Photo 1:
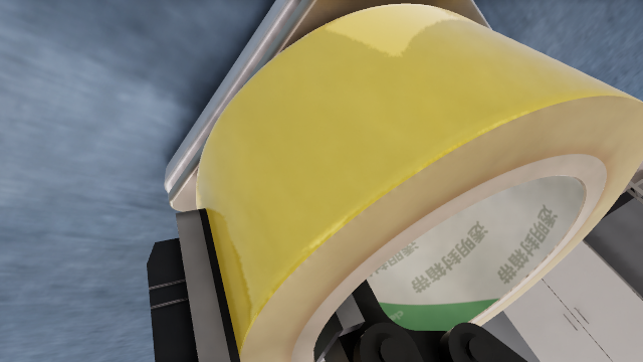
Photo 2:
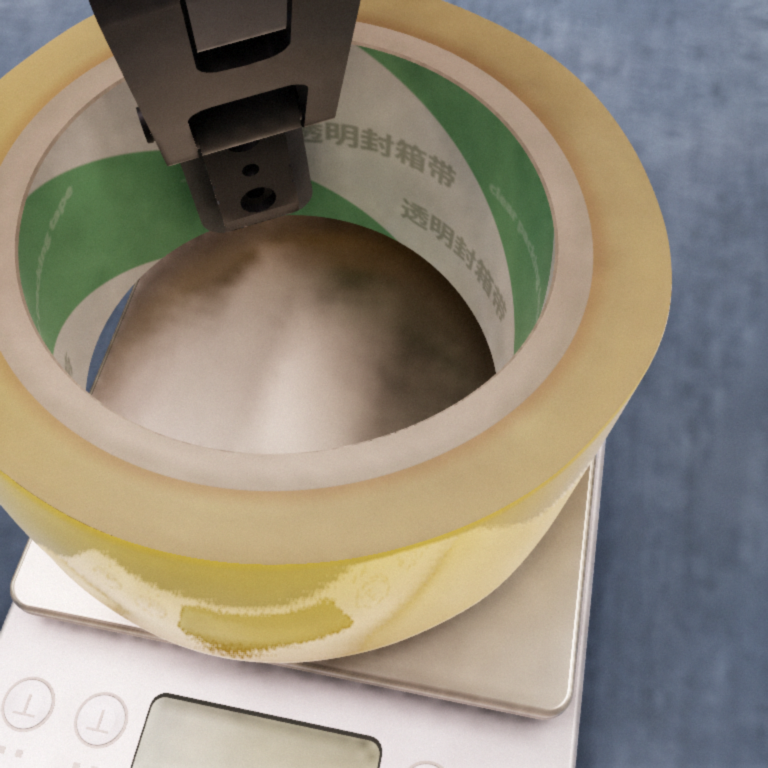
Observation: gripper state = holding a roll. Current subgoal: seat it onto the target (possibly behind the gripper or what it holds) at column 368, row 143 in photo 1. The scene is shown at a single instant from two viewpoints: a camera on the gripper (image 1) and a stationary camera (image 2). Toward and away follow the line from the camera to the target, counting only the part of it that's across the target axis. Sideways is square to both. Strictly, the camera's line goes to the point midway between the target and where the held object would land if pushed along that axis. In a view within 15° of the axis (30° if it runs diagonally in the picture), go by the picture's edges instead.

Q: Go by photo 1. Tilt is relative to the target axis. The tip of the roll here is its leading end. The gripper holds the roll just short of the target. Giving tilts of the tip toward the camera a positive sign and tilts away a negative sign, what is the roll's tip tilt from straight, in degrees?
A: -3°

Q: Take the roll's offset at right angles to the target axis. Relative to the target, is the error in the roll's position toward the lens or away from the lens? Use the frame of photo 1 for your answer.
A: Away from the lens

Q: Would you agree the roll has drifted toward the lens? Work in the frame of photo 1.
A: No

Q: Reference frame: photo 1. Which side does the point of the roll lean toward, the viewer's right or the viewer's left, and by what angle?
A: The viewer's left, 4°

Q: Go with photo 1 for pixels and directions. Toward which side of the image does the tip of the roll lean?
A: Left

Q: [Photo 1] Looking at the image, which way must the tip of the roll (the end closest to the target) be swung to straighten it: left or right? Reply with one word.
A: right

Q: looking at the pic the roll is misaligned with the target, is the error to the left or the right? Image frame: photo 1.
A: to the left
